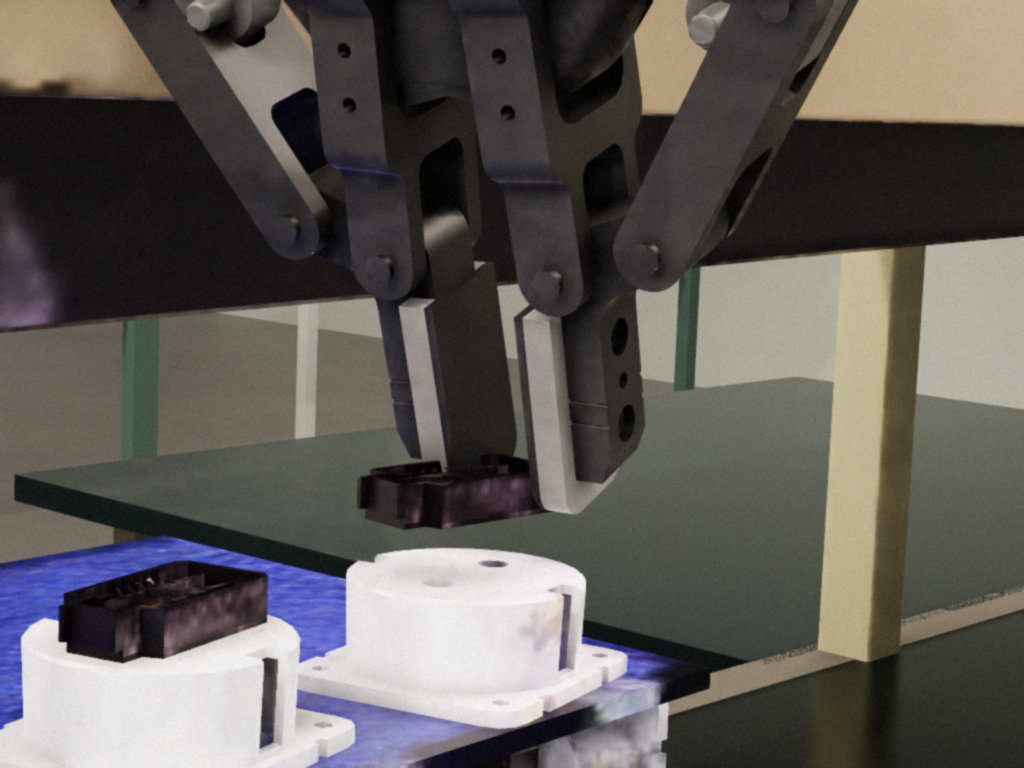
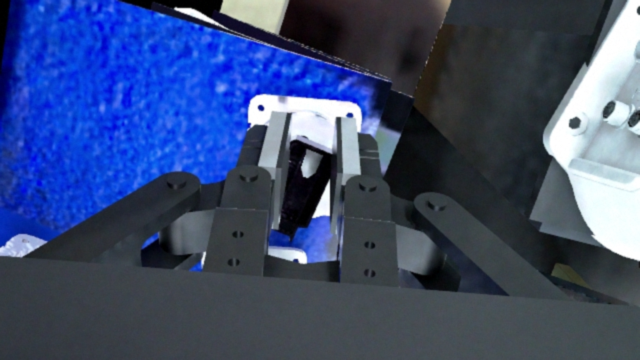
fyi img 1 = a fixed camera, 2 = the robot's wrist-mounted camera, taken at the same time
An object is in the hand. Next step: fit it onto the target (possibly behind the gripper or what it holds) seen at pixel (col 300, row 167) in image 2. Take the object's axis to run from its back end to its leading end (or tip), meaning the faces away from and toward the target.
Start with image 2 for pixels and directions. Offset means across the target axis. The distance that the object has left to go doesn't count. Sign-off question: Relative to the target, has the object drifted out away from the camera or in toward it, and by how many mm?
Out away from the camera, 3.2 mm
